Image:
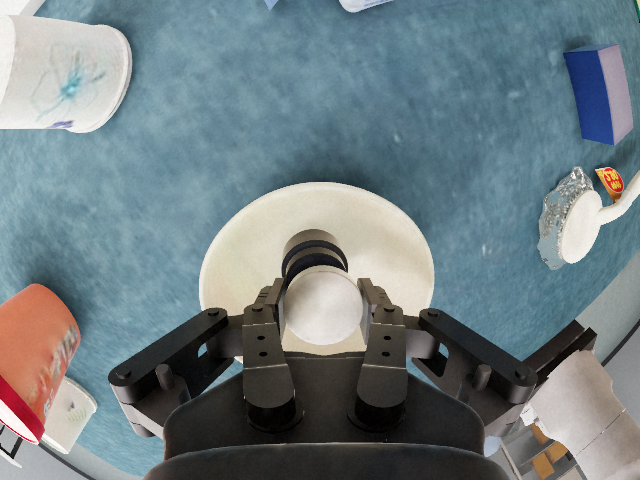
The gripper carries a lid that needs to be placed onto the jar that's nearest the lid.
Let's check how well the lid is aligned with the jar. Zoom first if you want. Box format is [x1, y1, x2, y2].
[240, 210, 380, 350]
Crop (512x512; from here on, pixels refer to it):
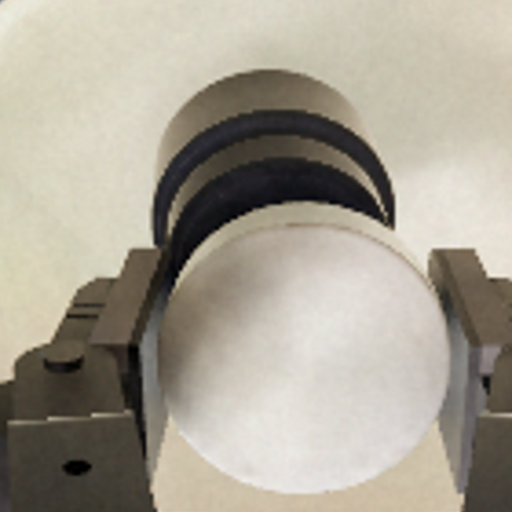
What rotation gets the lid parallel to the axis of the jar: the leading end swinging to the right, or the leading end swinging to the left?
left
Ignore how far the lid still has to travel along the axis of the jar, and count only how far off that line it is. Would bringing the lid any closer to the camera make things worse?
No
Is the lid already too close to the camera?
No
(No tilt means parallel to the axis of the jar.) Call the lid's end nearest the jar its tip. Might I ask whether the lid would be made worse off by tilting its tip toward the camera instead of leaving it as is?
No
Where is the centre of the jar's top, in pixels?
(281, 266)
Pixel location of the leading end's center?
(303, 334)
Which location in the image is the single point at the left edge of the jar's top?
(170, 285)
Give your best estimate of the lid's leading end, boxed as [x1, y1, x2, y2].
[167, 201, 440, 455]
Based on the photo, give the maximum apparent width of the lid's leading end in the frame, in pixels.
274
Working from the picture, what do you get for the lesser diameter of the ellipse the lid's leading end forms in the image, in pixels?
253
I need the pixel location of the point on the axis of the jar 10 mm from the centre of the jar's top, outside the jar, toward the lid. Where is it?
(288, 303)
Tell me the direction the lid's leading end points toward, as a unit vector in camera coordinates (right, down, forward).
[0.00, -0.14, 0.99]
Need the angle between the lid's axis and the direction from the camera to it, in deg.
20.6
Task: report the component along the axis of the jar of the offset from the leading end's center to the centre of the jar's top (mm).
9.7
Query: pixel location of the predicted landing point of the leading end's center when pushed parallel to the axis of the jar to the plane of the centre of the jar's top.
(296, 297)
